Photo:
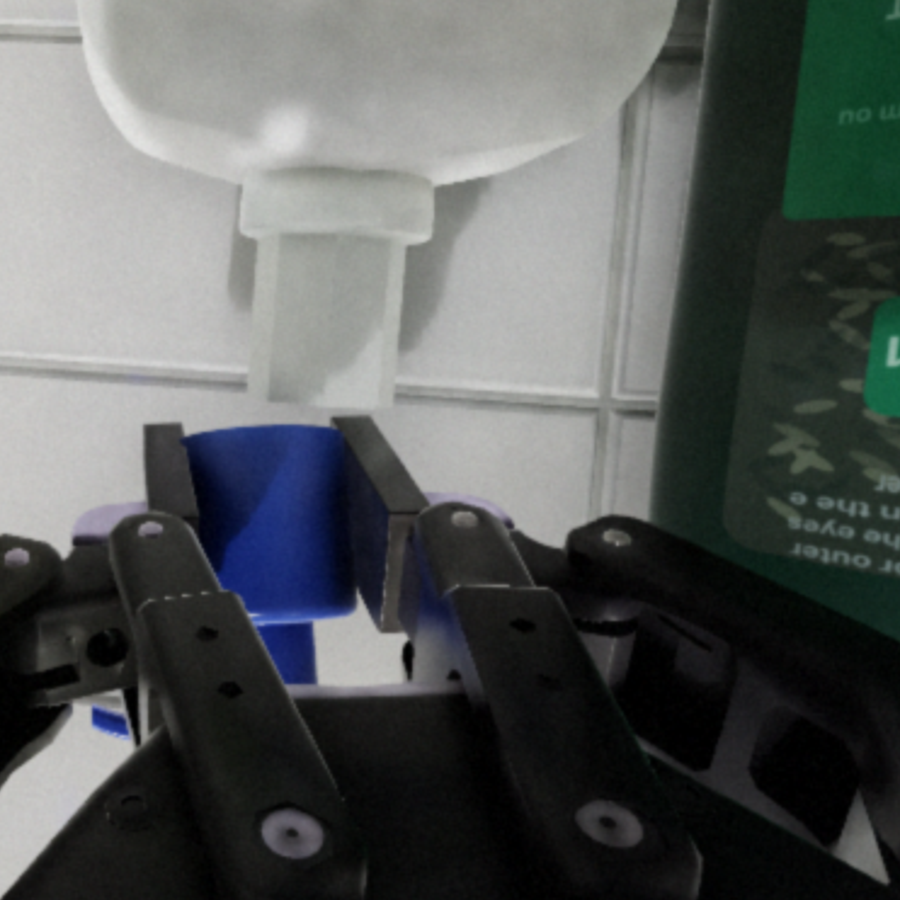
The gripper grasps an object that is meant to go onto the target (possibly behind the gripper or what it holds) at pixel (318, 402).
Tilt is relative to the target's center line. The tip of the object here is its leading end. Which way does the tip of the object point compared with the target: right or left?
Left

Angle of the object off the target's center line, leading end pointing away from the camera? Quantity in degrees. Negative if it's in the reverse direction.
14

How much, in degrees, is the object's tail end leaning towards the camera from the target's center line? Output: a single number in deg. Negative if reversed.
14

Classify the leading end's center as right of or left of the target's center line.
Left
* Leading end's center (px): (257, 438)
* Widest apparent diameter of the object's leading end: 170 px
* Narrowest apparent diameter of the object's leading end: 25 px
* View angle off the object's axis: 82°
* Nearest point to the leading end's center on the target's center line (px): (315, 443)
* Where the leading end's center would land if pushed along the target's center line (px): (260, 397)
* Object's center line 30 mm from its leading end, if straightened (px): (245, 603)
